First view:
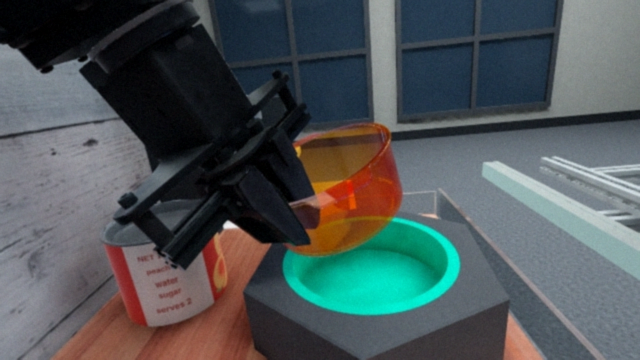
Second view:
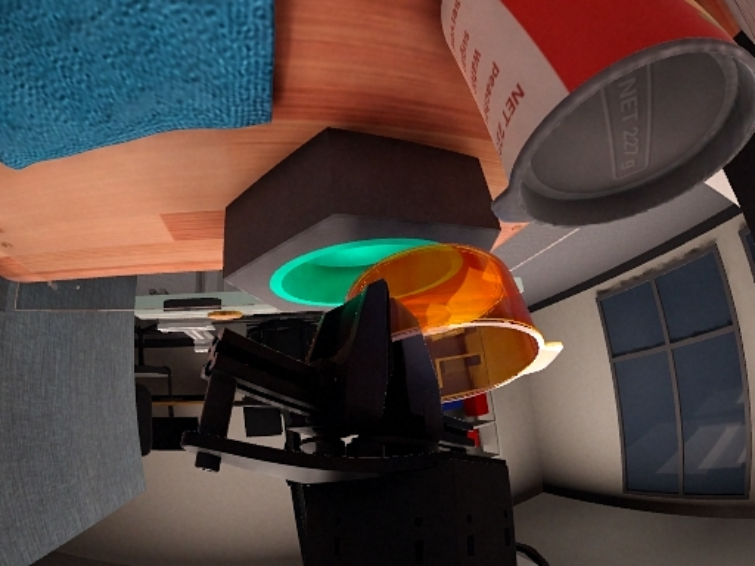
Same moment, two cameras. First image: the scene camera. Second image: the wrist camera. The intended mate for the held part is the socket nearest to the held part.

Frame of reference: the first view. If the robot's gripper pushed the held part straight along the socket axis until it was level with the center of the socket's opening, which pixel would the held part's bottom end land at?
(343, 233)

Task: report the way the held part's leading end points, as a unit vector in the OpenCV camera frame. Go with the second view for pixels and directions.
[-0.08, -0.80, 0.59]

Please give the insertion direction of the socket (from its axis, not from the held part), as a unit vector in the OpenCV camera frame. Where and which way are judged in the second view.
[-0.14, -0.95, 0.29]

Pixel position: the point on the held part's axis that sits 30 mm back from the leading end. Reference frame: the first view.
(321, 172)

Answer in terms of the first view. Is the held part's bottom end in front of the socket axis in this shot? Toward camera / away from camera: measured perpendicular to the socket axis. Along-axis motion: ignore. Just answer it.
no

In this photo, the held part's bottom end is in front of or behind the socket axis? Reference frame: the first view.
behind

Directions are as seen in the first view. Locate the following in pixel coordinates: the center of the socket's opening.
(367, 252)

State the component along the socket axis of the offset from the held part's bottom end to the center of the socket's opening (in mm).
13.8 mm

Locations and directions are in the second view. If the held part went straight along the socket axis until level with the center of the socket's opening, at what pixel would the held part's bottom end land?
(423, 269)

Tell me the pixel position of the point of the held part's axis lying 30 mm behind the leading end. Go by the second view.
(440, 355)

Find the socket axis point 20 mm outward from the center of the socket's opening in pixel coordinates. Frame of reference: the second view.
(373, 320)

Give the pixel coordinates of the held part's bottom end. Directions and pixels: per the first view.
(341, 213)

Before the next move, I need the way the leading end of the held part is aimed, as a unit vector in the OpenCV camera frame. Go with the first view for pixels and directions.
[0.40, 0.82, 0.41]

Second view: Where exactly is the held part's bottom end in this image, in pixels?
(429, 297)

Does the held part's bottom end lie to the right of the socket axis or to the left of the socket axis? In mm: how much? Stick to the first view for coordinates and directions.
left, 13.4 mm

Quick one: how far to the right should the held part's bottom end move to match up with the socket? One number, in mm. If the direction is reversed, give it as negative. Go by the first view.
13.4

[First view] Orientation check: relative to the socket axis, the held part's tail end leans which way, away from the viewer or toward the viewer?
toward

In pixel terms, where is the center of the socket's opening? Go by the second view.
(367, 280)

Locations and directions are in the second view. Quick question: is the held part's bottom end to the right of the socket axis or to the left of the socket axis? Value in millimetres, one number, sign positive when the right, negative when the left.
27.5

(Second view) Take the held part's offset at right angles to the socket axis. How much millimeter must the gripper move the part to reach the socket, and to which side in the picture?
27.5 mm to the left

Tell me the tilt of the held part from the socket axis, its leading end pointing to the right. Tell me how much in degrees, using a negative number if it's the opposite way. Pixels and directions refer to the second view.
1

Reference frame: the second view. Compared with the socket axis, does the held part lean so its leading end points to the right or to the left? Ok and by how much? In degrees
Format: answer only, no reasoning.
right, 1°
